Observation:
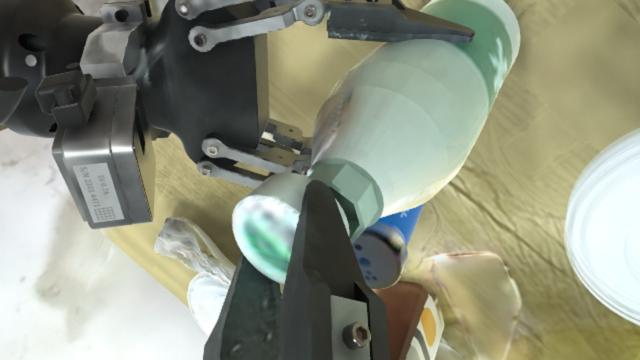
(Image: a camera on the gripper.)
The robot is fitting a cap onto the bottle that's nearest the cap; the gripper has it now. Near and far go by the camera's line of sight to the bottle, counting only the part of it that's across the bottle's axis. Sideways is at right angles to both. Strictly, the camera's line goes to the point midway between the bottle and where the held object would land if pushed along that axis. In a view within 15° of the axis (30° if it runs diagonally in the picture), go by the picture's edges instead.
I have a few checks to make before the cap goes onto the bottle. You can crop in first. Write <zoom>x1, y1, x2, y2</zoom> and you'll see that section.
<zoom>230, 130, 390, 290</zoom>
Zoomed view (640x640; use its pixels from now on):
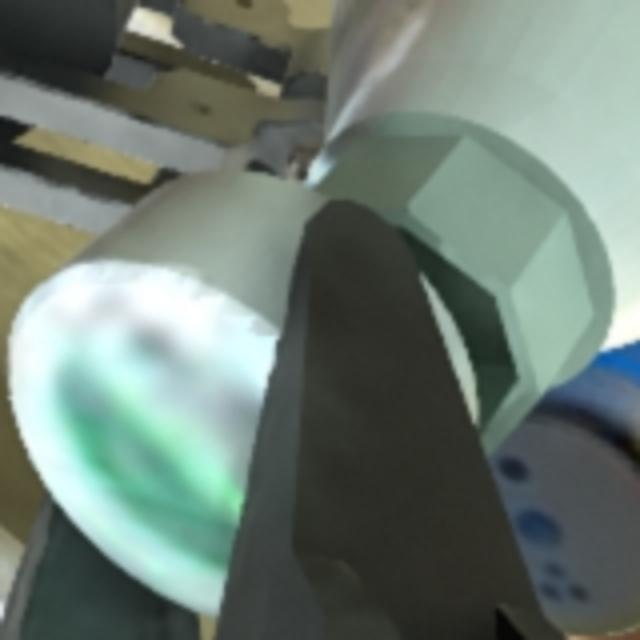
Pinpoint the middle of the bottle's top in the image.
(389, 339)
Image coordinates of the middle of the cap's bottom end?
(292, 346)
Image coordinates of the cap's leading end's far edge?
(211, 454)
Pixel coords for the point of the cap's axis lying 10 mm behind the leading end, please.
(219, 425)
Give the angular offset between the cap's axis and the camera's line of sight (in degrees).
47.2°
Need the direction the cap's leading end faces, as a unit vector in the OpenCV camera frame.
[0.48, -0.48, 0.73]
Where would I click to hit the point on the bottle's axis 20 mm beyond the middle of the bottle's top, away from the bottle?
(266, 504)
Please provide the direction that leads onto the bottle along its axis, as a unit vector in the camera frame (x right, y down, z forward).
[0.44, -0.52, 0.73]
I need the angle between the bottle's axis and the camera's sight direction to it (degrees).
45.8°
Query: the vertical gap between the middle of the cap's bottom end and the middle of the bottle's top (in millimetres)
9.5 mm
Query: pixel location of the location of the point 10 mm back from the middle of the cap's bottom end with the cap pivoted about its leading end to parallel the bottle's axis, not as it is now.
(224, 430)
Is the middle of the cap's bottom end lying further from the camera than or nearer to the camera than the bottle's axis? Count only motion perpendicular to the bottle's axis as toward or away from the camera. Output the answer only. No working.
Nearer
